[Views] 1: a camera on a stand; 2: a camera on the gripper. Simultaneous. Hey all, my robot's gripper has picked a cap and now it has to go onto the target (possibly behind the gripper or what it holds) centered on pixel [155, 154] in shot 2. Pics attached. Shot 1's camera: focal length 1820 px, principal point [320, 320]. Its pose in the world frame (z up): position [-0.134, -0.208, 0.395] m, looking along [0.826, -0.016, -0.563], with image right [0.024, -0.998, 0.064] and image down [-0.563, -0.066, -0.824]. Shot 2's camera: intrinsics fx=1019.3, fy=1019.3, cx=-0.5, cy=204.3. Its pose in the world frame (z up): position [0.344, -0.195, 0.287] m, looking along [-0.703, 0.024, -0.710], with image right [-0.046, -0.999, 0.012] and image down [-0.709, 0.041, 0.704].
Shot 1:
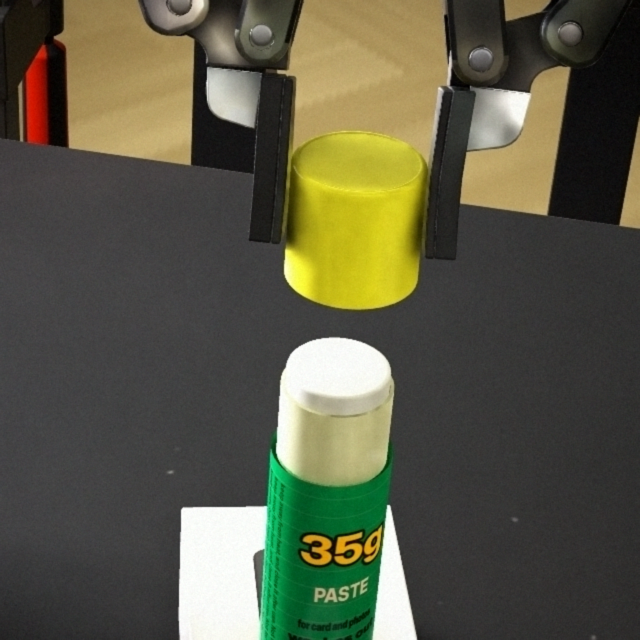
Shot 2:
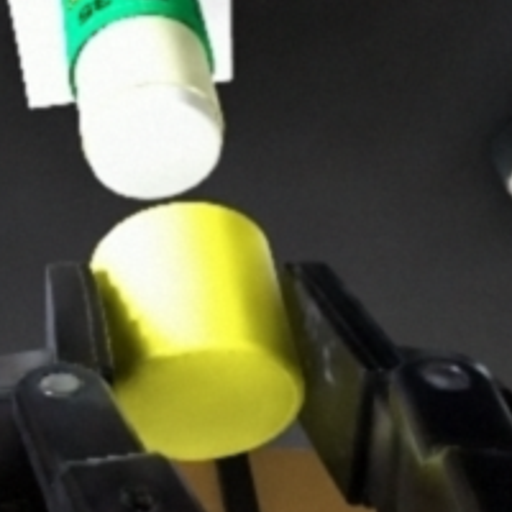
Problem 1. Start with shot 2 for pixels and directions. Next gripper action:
Move the cap 2 mm towards the camera. Then push it straight on.
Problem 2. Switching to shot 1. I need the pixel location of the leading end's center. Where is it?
[350, 273]
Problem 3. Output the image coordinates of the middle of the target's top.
[339, 366]
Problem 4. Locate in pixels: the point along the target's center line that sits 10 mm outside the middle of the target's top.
[342, 331]
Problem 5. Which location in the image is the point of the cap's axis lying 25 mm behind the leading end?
[358, 176]
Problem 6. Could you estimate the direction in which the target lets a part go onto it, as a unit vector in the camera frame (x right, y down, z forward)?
[-0.06, 0.82, 0.56]
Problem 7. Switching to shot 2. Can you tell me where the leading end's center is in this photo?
[179, 266]
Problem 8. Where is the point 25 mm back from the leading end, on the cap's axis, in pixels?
[200, 385]
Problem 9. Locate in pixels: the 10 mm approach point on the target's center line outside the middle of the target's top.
[162, 191]
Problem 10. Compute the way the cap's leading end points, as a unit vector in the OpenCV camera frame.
[0.00, -0.69, 0.73]
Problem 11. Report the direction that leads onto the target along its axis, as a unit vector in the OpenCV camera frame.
[-0.01, -0.70, 0.71]
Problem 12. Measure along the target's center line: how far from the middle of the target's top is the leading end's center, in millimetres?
27 mm
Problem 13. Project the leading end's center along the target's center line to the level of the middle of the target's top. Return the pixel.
[159, 159]
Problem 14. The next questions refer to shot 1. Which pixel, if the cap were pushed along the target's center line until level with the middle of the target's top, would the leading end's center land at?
[342, 370]
